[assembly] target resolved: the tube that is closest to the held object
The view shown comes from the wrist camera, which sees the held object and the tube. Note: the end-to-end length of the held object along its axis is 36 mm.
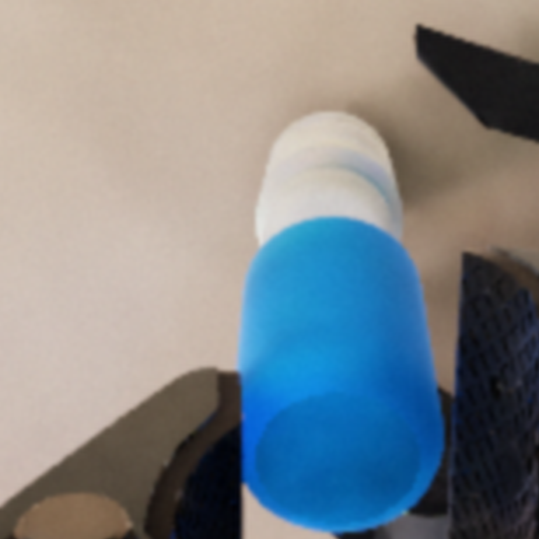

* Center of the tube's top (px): [329, 248]
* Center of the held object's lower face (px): [331, 294]
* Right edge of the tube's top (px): [398, 248]
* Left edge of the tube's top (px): [261, 249]
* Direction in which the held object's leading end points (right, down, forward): [0.04, -0.46, 0.89]
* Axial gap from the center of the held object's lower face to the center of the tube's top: 25.4 mm
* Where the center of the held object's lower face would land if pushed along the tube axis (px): [331, 245]
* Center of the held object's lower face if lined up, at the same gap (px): [329, 298]

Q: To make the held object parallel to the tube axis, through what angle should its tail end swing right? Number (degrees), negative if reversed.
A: -1

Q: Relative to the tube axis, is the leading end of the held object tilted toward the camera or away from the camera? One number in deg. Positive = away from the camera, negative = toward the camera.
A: -12

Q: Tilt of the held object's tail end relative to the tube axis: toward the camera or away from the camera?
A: Away

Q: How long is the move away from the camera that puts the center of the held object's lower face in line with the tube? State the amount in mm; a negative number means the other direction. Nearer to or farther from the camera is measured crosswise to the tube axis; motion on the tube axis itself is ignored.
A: 0.6
